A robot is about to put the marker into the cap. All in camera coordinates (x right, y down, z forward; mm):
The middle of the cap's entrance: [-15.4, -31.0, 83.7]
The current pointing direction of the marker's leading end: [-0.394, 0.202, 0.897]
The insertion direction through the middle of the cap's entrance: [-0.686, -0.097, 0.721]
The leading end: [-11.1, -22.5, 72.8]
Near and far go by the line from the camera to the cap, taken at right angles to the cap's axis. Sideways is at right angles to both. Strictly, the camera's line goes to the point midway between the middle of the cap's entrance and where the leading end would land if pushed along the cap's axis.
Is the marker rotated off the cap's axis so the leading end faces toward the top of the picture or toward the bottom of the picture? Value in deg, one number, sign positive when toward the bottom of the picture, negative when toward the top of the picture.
23.7
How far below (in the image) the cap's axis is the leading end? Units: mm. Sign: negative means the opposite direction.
4.9
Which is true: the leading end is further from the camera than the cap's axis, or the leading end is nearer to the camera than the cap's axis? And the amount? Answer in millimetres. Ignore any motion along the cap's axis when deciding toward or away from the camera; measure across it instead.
7.0 mm nearer
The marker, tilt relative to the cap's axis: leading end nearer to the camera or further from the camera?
further
